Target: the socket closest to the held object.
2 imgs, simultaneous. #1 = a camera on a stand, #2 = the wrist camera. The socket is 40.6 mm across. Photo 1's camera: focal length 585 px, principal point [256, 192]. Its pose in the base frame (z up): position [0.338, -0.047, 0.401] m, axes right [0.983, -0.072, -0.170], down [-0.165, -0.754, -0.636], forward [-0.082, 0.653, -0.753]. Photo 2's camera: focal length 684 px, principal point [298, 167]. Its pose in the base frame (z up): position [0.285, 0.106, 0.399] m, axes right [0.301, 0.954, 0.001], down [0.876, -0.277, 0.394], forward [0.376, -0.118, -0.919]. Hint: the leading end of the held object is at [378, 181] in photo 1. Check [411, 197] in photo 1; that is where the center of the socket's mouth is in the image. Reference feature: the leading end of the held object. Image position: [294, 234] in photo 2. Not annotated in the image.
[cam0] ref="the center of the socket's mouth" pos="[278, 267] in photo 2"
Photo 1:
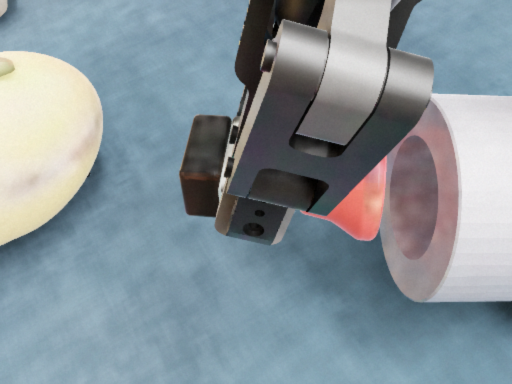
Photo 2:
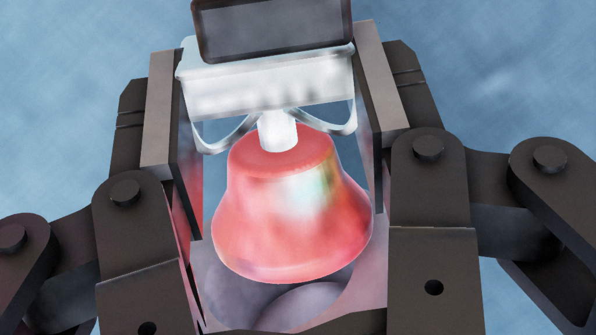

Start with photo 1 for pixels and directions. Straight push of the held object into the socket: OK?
Not yet. Tilt the held object's back end 3° down in the image and 12° towards the camera, pivoting on its leading end. Move the held object 5.1 mm down in the image and 5.1 mm towards the camera. Then guide it straight in.

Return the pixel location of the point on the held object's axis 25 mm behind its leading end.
[303, 177]

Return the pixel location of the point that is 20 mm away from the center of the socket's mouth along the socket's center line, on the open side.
[352, 197]

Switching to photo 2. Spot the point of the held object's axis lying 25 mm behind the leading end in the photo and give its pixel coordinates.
[280, 147]

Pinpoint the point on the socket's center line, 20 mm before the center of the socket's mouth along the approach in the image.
[252, 213]

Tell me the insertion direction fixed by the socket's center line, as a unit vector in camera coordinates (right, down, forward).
[0.29, 0.74, 0.61]

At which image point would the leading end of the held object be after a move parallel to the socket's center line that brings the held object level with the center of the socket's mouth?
[305, 259]

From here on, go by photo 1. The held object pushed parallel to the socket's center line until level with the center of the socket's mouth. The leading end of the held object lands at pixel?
[405, 182]
